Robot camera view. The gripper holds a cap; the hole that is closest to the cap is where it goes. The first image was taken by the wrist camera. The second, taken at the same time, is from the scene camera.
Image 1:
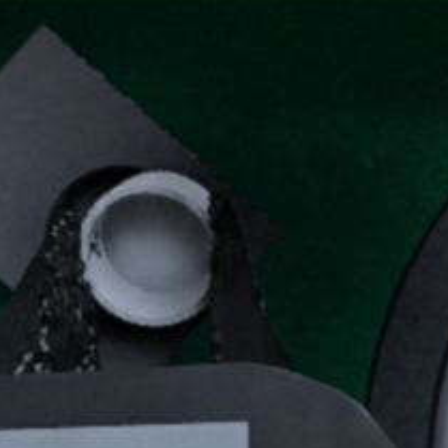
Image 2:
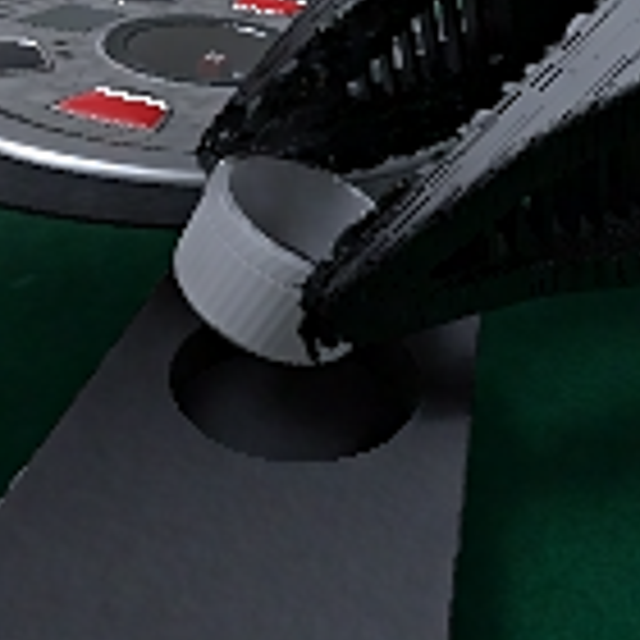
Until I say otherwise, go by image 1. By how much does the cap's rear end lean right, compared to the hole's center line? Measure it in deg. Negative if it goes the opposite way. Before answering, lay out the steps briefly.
Leading end at (162, 235)
10 mm back along its center line: (154, 249)
If it were straight, that would be at (163, 234)
The difference has a component of 9.0 px left
At about 4.71 px/mm, that's 9.0 / 4.71 = 1.9 mm
Its rear end leans asin(1.9 / 10) = 11° that way, so its leading end points right
=> -11
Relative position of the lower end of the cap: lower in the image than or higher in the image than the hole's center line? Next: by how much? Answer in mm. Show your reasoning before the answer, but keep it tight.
Leading end at (162, 235), hole at (120, 240)
Gap along the axis ≈ 7.5 mm
Pushed straight in, it lands at (161, 236)
Its miss has a component of 4.6 px toward the top of the picture
Scale that way ≈ 4.21 px/mm
Offset = 4.6 / 4.21 = 1.1 mm
=> Higher, 1.1 mm
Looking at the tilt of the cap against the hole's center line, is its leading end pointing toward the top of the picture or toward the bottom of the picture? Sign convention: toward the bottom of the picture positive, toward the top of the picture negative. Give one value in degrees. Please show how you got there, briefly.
Leading end at (162, 235)
10 mm back along its center line: (154, 249)
If it were straight, that would be at (163, 234)
The difference has a component of 14.2 px toward the bottom of the picture
At about 4.74 px/mm, that's 14.2 / 4.74 = 3.0 mm
Its rear end leans asin(3.0 / 10) = 17° that way, so its leading end points toward the top of the picture
=> -17
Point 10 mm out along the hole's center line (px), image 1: (118, 240)
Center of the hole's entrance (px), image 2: (298, 372)
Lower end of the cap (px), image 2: (267, 294)
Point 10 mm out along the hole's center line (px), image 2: (306, 314)
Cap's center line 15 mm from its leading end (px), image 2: (313, 215)
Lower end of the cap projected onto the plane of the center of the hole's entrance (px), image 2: (262, 336)
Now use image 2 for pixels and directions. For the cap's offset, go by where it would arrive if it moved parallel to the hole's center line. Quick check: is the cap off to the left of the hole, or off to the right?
It's off to the left.
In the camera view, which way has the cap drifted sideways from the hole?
To the left
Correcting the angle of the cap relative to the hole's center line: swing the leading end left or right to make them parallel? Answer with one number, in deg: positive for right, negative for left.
21
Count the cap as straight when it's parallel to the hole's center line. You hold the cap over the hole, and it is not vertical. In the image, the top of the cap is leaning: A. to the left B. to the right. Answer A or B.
B
